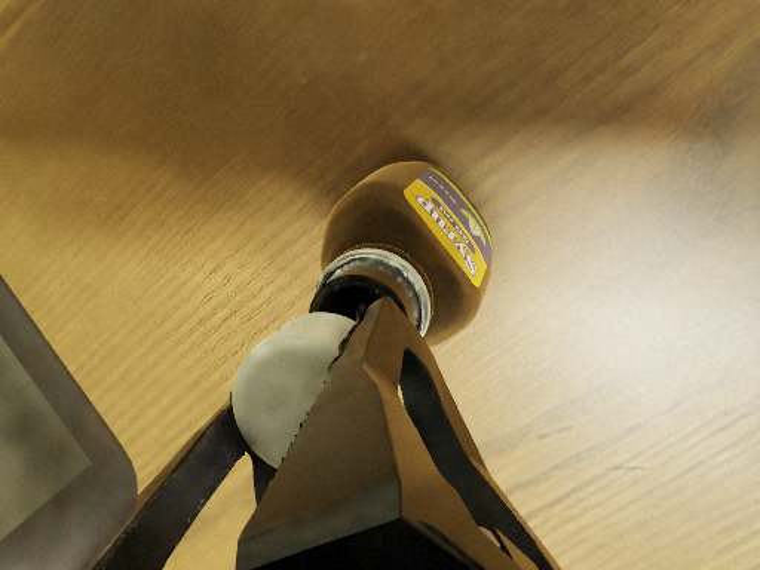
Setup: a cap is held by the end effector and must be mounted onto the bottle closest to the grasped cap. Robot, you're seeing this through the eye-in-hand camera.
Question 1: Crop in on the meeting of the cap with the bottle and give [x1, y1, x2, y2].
[150, 210, 450, 510]
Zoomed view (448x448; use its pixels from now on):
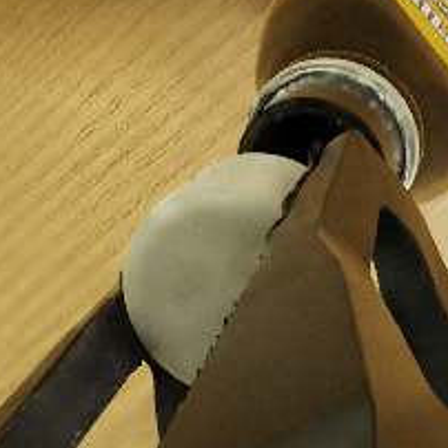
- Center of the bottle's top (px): (310, 173)
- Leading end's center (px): (265, 255)
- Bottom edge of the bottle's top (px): (310, 244)
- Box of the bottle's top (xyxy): [236, 98, 386, 244]
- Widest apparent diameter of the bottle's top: 158 px
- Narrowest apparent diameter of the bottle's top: 141 px
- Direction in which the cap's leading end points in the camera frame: [0.29, -0.23, 0.93]
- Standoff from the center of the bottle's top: 19.7 mm
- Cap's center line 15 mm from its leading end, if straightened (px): (230, 305)
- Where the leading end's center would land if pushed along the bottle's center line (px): (304, 201)
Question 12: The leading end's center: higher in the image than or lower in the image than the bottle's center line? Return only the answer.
Lower
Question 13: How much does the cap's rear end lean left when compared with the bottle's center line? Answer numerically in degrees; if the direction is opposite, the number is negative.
3
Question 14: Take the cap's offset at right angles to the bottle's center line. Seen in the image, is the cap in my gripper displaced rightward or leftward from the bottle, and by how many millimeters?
Leftward, 1.0 mm
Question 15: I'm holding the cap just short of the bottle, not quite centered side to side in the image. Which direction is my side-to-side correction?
Rightward.
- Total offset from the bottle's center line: 4.9 mm
